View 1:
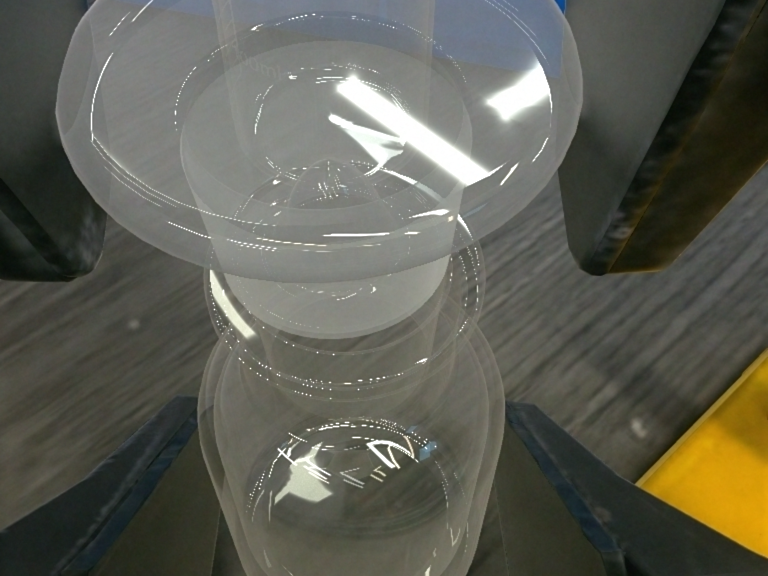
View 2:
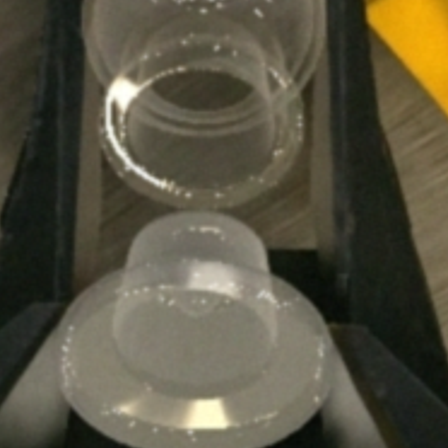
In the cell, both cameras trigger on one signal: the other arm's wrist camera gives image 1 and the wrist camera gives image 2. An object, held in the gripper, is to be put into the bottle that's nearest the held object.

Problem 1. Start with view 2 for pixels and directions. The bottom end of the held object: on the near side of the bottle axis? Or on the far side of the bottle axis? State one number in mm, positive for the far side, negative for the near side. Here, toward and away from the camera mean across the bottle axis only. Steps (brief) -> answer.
View 2: leading end at (197, 262), bottle at (200, 134)
View 1: leading end at (335, 243), bottle at (344, 264)
Let g be the gap along the axis, d the offset away from view 2's camera, and s the offset to the right in view 2
s ≈ -0.1 mm
In view 2 it looks 19.6 mm out along the axis: 0.6 g + 0.8 d = 19.6
In view 1 it looks 1.9 mm out along the axis: 0.61 g - 0.79 d - 0.04 s = 1.9
Solving: g = 17.7 mm, d = 11.2 mm
So: 11.2

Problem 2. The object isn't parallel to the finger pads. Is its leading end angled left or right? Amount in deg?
0°

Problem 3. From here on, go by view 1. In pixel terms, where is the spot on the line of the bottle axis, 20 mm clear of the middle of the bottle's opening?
(337, 140)

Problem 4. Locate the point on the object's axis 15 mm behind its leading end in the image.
(325, 123)

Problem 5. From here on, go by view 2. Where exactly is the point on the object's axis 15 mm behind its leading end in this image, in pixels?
(194, 335)

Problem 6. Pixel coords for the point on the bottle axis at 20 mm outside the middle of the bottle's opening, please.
(199, 217)

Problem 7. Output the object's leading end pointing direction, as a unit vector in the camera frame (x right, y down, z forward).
[0.04, -0.64, 0.77]

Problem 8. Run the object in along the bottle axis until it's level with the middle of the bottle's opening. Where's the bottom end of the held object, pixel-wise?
(199, 188)

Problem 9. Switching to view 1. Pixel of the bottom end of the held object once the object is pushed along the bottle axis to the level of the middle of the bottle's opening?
(342, 346)
